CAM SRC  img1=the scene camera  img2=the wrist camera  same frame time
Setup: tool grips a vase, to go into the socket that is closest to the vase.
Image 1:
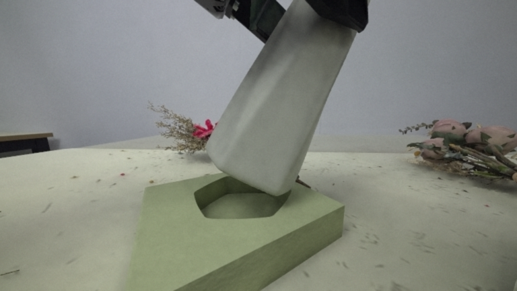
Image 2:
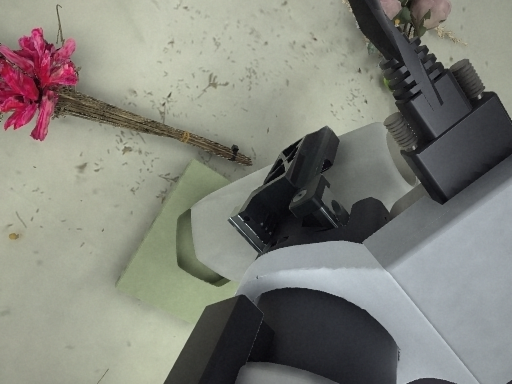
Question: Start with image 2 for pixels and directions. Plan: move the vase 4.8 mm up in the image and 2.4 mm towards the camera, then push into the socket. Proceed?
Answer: No. That move goes the wrong way. Swing the vase's tail end 17 degrees down in the image and 21 degrees towards the camera, pivoting on its leading end. Shift the vase 4.8 mm down in the image and 2.4 mm towards the camera. Then push it straight in.
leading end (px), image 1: x=248, y=168
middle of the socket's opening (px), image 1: x=243, y=191
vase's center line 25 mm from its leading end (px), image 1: x=263, y=140
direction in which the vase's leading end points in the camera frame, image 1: [-0.44, 0.89, 0.11]
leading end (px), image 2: x=228, y=234
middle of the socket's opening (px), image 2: x=218, y=239
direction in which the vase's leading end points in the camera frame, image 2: [-0.67, 0.35, 0.65]
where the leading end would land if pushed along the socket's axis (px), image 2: x=221, y=234
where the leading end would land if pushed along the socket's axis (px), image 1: x=249, y=189

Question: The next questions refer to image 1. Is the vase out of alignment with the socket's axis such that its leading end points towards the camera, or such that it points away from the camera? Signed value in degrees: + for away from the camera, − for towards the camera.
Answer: -1

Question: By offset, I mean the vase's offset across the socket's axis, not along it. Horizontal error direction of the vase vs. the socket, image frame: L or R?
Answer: R

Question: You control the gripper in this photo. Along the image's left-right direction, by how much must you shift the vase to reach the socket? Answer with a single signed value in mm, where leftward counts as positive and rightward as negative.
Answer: +4.9 mm
